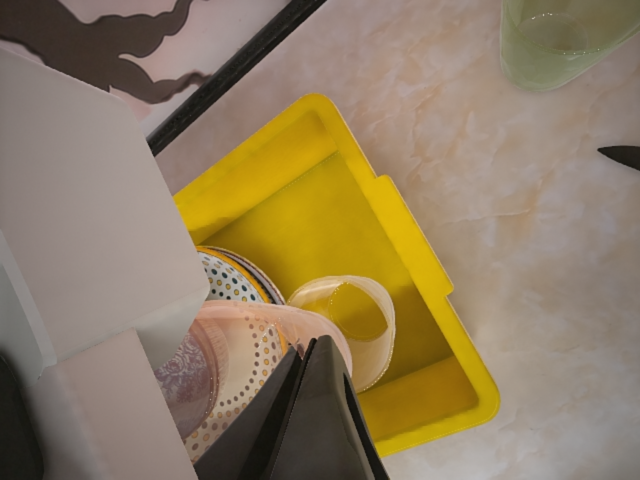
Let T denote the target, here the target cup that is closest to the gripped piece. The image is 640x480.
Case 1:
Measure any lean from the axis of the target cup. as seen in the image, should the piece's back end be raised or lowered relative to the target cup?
it should be lowered.
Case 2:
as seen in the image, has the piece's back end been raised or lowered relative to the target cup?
it's been raised.
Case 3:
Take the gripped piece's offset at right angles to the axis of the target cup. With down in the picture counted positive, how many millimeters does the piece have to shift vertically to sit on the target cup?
-5.2 mm
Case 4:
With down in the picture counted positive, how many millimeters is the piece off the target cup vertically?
5.2 mm
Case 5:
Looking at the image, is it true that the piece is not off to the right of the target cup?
Yes
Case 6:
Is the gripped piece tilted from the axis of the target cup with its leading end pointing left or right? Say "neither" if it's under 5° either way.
neither
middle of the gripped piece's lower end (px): (302, 361)
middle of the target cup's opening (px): (333, 336)
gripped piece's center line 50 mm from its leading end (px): (265, 385)
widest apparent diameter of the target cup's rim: 116 px
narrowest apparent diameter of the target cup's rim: 104 px
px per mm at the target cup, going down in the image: 1.4
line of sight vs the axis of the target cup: 24°
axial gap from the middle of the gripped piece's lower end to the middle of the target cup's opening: 38.9 mm
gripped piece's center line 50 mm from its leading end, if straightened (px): (263, 399)
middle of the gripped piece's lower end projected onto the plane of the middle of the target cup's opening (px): (323, 342)
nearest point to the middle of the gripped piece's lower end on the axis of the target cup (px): (314, 354)
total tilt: 8°
